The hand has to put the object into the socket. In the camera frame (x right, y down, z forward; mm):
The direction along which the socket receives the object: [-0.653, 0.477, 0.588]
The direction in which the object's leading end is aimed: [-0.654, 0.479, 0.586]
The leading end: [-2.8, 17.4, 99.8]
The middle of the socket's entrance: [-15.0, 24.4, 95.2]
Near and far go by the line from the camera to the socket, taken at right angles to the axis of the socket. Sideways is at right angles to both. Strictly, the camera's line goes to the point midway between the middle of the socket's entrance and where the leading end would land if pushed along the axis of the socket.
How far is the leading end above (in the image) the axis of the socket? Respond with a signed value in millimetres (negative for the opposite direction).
+0.6

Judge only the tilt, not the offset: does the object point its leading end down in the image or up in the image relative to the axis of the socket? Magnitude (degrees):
0°

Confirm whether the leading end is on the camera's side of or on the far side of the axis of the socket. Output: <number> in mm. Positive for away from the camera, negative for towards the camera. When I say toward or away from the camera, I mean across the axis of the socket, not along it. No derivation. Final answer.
+12.0

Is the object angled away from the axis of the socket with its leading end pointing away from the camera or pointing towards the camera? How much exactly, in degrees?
0°
